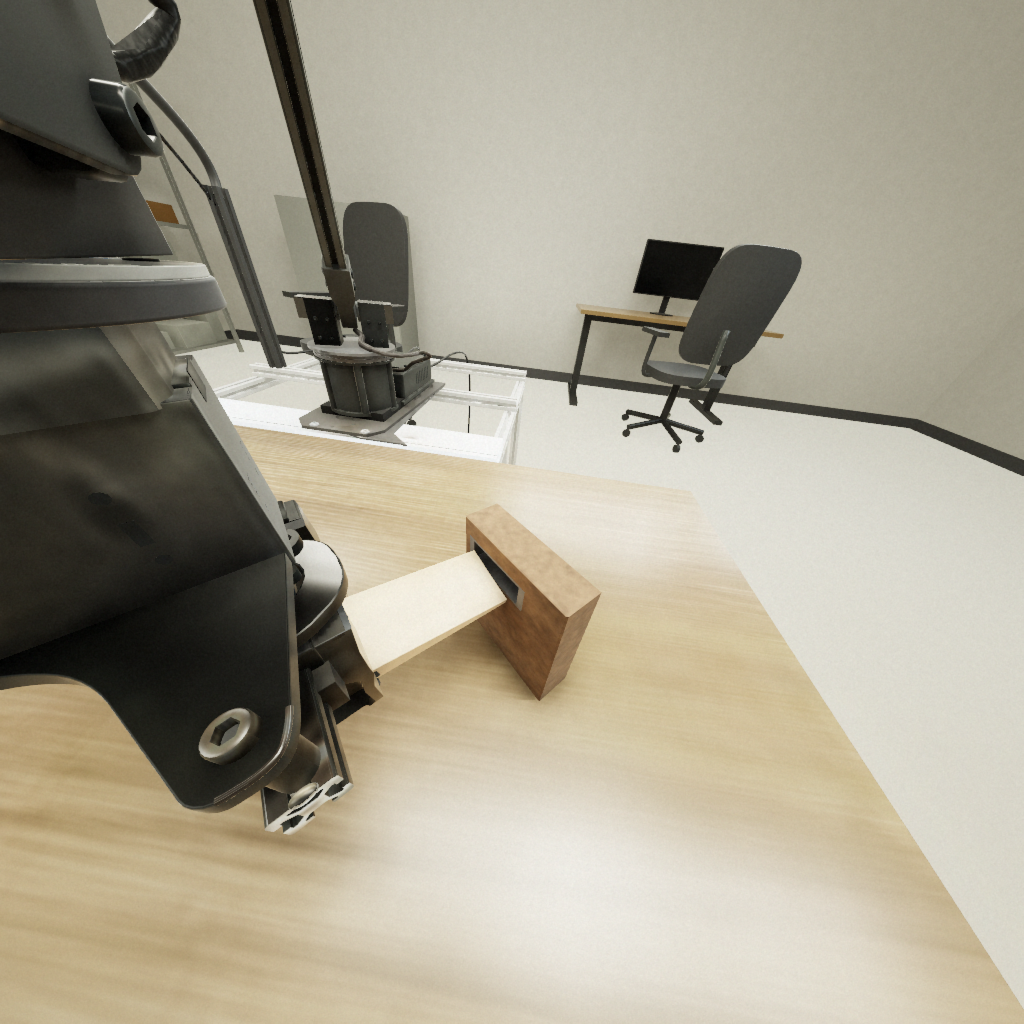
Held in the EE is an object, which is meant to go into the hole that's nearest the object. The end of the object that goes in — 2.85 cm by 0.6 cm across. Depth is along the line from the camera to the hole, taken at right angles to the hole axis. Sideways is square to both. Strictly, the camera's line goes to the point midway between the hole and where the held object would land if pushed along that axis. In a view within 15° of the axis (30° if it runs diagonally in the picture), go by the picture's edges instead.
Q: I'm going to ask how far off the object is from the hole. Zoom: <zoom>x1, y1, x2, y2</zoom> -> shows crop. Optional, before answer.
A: <zoom>340, 460, 560, 680</zoom>
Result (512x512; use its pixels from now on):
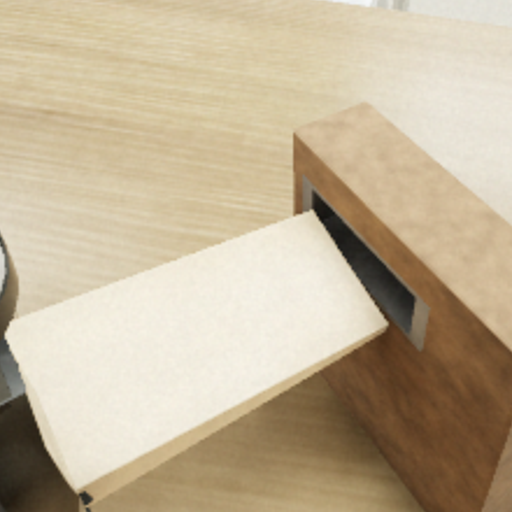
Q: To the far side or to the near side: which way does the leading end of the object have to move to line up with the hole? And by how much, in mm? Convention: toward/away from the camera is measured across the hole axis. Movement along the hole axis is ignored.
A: 5 mm to the near side
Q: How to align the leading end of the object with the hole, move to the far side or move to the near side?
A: Near side
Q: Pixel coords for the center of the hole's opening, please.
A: [358, 258]
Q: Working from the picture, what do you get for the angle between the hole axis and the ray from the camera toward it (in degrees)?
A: 65.4
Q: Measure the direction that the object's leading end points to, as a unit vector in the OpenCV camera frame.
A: [0.78, -0.28, 0.56]
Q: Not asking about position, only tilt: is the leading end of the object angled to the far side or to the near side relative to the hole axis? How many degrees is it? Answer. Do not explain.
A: 2.3 degrees to the far side
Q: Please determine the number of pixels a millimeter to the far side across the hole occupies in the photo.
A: 2.1
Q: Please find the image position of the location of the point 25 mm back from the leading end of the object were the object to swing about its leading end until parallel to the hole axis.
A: [237, 327]
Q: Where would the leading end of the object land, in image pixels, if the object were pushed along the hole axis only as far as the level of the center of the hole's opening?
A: [351, 266]
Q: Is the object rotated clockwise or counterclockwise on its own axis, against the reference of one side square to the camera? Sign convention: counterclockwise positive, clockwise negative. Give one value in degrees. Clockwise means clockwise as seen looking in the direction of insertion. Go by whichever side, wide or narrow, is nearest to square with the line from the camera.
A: 18.5
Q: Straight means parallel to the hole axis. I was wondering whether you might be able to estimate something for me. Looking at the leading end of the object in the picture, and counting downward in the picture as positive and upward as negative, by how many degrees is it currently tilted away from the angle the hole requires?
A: +2.1°
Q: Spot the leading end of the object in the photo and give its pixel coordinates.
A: [349, 267]
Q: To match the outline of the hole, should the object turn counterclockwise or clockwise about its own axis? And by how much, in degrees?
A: 16.4 degrees counterclockwise
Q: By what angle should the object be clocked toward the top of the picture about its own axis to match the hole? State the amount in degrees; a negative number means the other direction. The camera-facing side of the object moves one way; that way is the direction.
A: 16.4
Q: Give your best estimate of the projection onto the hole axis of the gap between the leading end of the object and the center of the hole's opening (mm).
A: 1
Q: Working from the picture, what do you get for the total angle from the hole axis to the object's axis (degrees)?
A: 3.1
